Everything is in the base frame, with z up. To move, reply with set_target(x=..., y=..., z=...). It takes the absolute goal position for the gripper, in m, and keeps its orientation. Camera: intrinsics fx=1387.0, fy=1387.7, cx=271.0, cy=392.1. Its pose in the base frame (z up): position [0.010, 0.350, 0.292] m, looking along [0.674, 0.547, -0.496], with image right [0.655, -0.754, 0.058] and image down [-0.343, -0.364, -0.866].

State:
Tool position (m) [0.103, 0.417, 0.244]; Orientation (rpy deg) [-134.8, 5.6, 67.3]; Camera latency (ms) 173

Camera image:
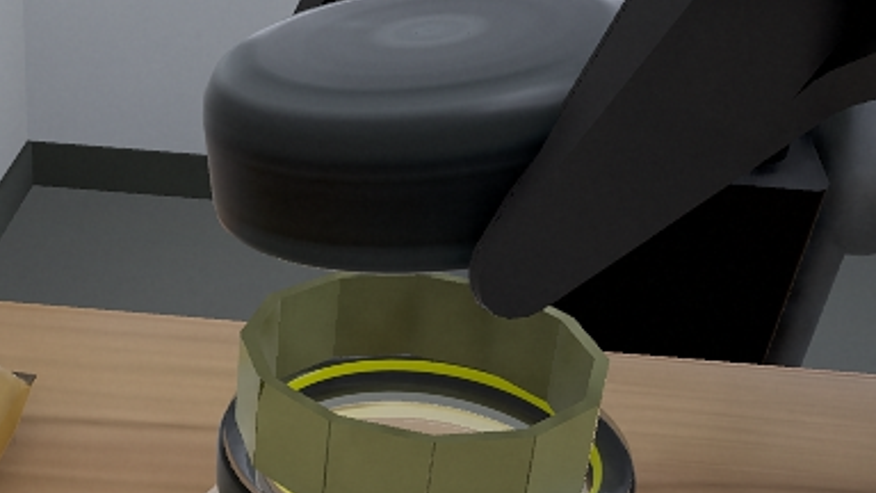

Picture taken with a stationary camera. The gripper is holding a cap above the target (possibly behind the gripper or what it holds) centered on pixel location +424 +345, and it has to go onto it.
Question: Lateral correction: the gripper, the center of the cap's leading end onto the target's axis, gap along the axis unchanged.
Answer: set_target(x=0.103, y=0.417, z=0.244)

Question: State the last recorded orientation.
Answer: [-134.8, 5.6, 67.3]

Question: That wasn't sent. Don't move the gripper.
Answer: set_target(x=0.103, y=0.417, z=0.244)
